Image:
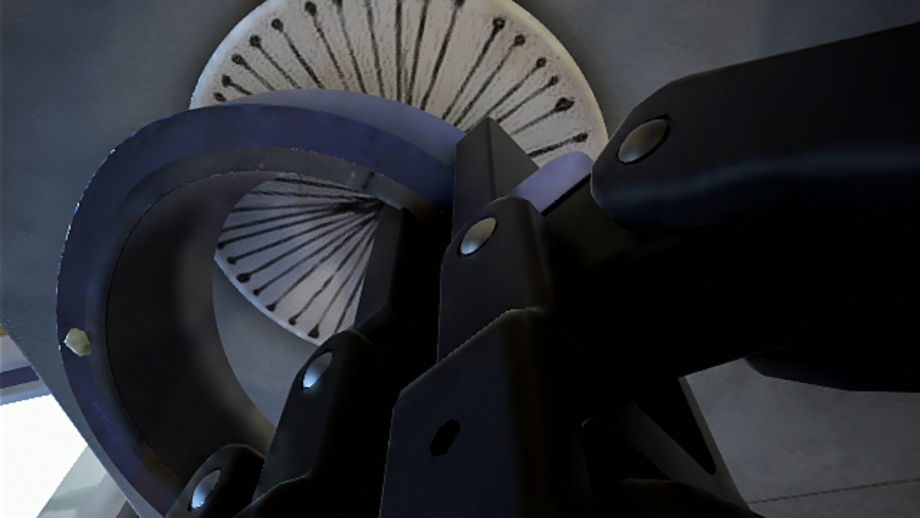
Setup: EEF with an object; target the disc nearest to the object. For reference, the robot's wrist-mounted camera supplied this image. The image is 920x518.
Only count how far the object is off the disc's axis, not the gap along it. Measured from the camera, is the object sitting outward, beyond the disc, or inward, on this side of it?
Outward
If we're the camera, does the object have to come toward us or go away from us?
toward us
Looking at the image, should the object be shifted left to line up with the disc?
No
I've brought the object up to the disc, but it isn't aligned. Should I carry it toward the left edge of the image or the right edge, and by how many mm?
The right edge, 4.7 mm
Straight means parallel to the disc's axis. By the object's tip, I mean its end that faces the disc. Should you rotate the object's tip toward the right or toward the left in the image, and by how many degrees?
Toward the left, 12°
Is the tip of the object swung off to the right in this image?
Yes.
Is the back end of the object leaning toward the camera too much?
Yes
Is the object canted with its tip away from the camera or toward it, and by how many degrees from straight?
Tip away from the camera, 7°
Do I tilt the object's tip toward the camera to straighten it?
Yes.
